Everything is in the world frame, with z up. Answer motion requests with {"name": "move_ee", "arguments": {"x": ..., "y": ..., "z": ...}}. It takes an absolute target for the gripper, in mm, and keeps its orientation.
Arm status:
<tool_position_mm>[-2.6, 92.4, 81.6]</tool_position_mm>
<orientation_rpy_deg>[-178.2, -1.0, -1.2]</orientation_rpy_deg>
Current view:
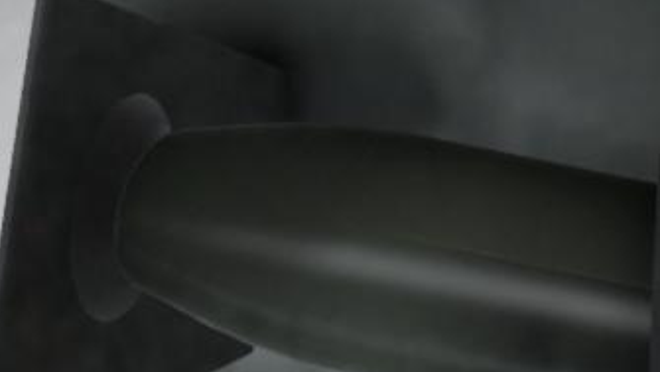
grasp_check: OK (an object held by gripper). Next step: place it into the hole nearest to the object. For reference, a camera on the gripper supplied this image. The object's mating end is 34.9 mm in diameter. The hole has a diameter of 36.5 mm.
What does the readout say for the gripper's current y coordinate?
92.4 mm
